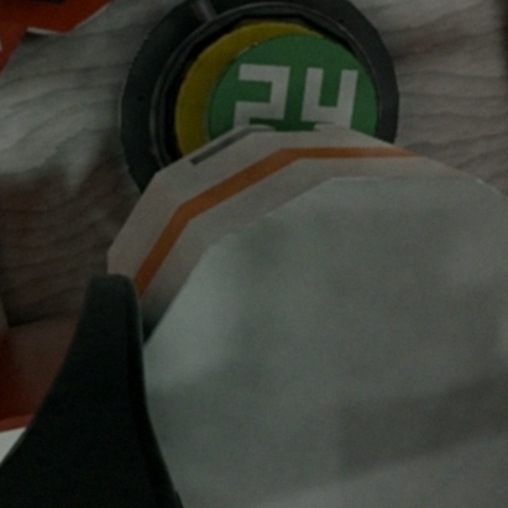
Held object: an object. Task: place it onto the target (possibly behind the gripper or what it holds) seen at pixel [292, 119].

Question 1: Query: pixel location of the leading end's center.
(274, 292)
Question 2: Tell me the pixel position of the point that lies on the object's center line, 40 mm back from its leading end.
(351, 384)
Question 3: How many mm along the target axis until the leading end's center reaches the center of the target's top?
Hard to tell when looking along the axis: roughly 13 to 32 mm. A look from the side would help.
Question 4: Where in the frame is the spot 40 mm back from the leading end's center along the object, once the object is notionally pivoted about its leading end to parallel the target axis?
(332, 357)
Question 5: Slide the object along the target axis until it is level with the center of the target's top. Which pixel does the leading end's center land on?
(254, 270)
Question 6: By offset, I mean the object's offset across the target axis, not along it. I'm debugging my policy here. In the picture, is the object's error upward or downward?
Downward
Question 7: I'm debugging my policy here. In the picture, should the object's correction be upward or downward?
Upward
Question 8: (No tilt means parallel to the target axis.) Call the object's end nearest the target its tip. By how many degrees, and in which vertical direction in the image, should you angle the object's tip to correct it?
6° down
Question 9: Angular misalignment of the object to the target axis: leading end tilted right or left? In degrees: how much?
Left, 4 degrees
